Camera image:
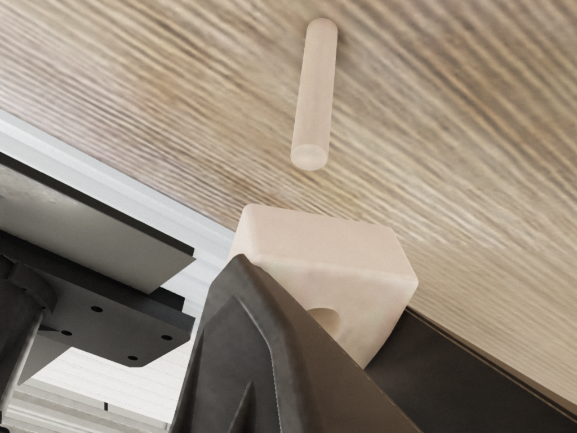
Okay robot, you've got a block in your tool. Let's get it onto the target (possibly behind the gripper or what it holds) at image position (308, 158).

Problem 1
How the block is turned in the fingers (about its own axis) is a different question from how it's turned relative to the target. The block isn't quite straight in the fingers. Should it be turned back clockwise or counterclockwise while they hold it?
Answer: It should be turned back clockwise, 10 degrees.
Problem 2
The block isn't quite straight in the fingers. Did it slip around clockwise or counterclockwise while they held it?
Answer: It slipped around counterclockwise, 10 degrees.
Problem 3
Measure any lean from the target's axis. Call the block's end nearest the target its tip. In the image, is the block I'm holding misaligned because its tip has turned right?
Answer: No
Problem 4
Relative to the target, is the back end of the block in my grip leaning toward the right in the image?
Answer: Yes
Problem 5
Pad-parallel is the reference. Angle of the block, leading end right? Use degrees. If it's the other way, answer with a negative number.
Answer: +1
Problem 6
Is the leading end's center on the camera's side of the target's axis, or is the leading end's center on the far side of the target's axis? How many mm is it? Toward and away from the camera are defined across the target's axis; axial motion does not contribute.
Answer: 0.6 mm to the far side
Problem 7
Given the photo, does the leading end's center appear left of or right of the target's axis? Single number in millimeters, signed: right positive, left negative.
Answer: +0.6
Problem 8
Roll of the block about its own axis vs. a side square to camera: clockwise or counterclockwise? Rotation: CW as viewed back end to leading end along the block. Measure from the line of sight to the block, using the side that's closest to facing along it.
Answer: Clockwise
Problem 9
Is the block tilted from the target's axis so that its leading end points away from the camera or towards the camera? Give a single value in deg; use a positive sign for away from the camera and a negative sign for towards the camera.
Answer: +17
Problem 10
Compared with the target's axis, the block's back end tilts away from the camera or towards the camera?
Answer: Towards
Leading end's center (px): [299, 272]
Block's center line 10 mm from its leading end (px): [308, 308]
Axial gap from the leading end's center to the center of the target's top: 30.5 mm
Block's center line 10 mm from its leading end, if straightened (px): [294, 318]
